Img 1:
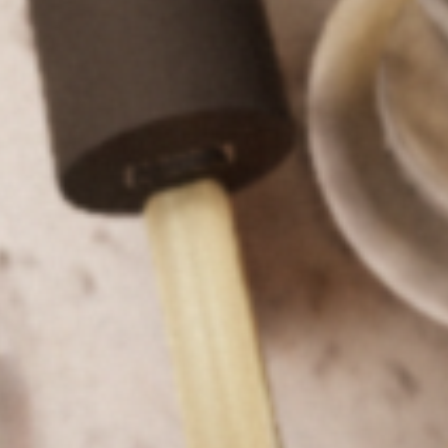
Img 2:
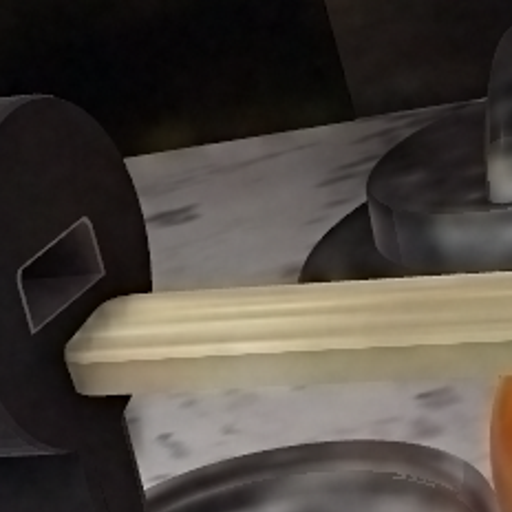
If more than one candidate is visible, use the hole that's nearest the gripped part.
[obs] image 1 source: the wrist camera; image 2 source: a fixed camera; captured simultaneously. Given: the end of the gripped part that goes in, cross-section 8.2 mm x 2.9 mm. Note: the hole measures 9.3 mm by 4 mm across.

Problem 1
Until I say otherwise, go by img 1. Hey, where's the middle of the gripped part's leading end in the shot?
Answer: [184, 192]

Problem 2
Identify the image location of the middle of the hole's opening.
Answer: [179, 164]

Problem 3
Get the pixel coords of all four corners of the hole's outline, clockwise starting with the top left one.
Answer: [128, 168], [226, 144], [228, 161], [132, 184]

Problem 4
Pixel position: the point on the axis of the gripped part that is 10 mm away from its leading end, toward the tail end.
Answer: [205, 299]

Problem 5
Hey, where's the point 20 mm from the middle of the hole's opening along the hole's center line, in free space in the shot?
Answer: [226, 390]

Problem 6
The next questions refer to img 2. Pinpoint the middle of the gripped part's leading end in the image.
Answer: [90, 344]

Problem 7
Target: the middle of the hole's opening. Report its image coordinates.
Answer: [60, 273]

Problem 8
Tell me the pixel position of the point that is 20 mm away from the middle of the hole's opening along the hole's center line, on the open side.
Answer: [335, 251]

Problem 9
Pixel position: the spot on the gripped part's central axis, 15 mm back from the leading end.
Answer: [293, 333]

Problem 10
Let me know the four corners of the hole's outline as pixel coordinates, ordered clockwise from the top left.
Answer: [18, 272], [86, 217], [102, 273], [34, 330]

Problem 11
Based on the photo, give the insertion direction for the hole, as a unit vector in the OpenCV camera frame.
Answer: [-0.82, 0.06, 0.57]

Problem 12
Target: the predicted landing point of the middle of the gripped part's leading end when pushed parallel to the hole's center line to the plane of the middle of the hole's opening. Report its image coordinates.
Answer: [80, 344]

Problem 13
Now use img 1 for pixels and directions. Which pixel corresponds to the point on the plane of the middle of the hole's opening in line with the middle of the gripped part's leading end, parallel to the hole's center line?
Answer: [182, 184]

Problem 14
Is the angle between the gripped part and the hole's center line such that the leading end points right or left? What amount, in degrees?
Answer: 0.9° right

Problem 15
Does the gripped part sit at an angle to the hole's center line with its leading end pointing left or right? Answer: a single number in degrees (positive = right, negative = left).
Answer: +0.9

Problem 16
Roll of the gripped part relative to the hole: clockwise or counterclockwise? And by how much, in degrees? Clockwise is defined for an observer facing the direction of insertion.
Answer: 7.9° counterclockwise

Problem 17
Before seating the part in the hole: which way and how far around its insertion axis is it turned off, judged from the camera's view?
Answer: counterclockwise 7.9°

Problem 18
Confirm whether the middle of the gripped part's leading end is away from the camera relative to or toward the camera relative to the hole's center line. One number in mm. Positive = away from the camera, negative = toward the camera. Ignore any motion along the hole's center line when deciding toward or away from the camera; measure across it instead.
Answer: +5.0

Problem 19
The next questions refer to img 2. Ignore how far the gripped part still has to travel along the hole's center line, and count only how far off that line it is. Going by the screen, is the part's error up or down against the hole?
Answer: The error is down on the screen.
